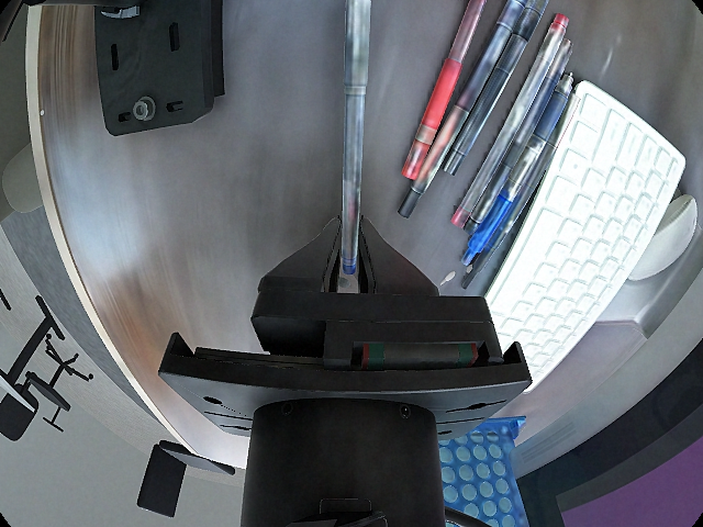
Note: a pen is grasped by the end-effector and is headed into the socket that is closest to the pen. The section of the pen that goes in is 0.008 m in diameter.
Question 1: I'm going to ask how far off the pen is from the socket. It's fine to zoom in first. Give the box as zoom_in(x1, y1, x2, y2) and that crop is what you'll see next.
zoom_in(280, 220, 390, 330)
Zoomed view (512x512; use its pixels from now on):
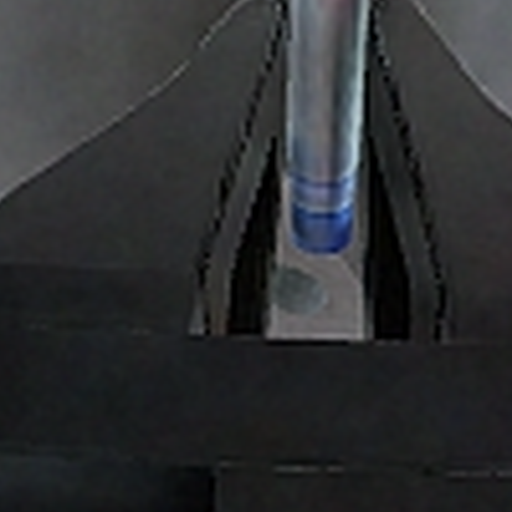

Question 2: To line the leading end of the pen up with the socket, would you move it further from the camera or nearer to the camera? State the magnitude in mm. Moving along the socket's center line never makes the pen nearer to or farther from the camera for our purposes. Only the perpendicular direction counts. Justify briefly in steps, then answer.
Leading end at [321, 238], socket at [293, 290]
Gap along the axis ≈ 11.4 mm
Pushed straight in, it lands at [291, 303]
Its miss has a component of 12.7 px nearer to the camera
Scale that way ≈ 4.81 px/mm
Offset = 12.7 / 4.81 = 2.6 mm
Answer: further, 2.6 mm

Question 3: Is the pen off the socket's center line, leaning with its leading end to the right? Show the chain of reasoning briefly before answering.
Leading end at [321, 238]
20 mm back along its center line: [325, 103]
If it were straight, that would be at [380, 111]
The difference has a component of 52.6 px to the left
At about 8.7 px/mm, that's 52.6 / 8.7 = 6.0 mm
Its back end leans asin(6.0 / 20) = 17° that way, so its leading end points to the right
Answer: yes

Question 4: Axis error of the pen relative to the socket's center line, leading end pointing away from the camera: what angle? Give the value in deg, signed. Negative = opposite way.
5
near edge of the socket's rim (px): [283, 310]
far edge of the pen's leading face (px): [328, 220]
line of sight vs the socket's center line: 52°
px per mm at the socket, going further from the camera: 4.8
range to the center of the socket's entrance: 17.9 cm
